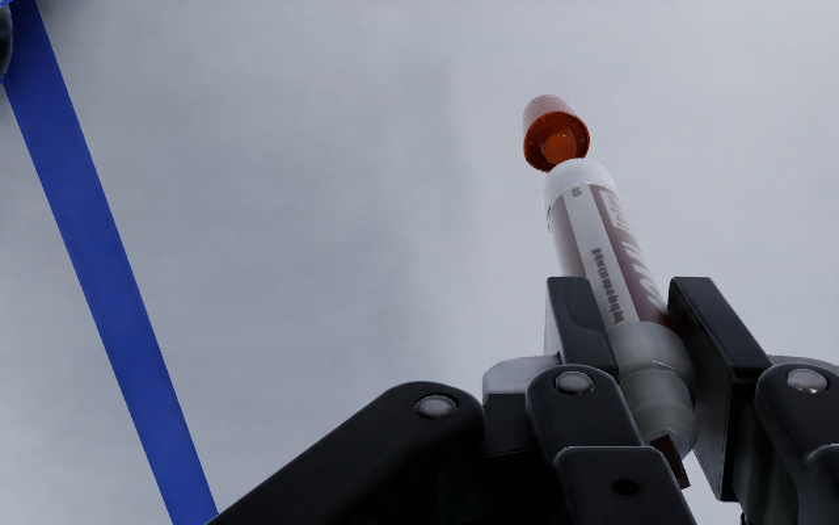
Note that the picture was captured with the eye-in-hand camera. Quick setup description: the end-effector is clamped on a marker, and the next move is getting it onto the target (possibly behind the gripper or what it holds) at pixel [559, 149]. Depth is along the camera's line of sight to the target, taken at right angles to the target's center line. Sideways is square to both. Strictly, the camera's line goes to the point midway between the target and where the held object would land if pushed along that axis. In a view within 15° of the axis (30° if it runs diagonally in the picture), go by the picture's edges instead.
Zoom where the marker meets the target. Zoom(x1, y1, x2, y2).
zoom(490, 120, 660, 290)
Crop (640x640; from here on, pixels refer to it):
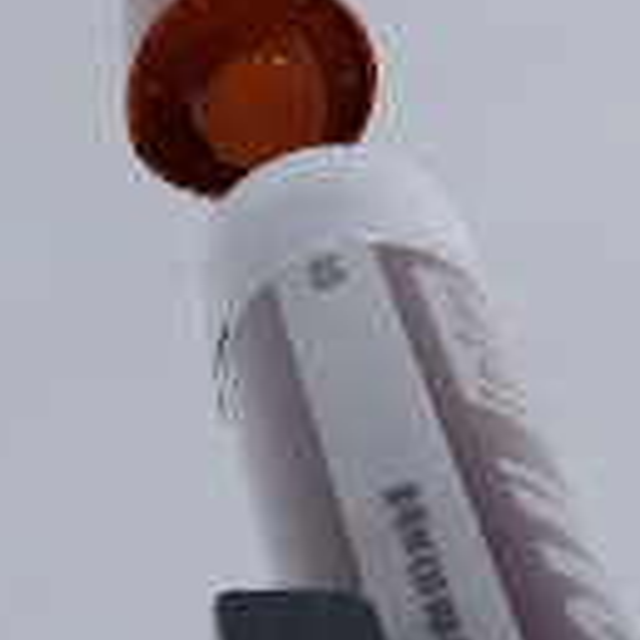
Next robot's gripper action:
It's lined up and straight, so push it straight on.
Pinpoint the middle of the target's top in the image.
(263, 113)
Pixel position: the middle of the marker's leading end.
(329, 273)
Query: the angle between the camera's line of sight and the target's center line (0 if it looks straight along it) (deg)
21°
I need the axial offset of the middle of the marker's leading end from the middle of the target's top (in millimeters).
31.2 mm
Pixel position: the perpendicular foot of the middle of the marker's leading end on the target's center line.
(330, 273)
